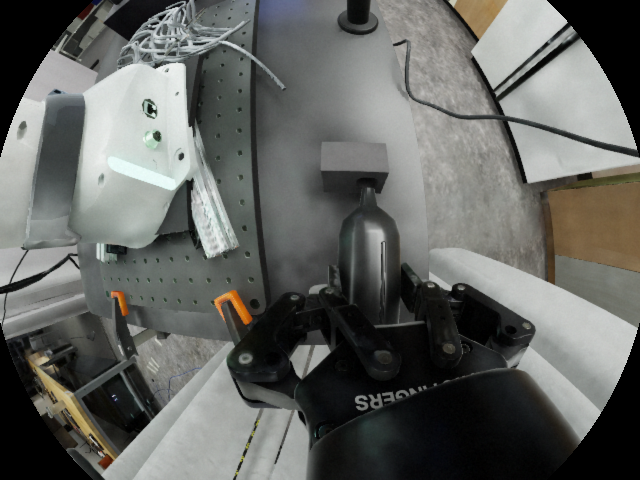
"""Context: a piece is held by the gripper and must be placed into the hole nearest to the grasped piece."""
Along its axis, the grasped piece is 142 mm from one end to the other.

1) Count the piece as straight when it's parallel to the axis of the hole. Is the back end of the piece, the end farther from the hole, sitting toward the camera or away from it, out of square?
Away from it
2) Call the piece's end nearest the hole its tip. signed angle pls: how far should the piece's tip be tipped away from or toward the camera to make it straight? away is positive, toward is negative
+9°
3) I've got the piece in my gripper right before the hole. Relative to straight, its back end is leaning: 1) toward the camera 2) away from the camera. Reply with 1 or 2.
2
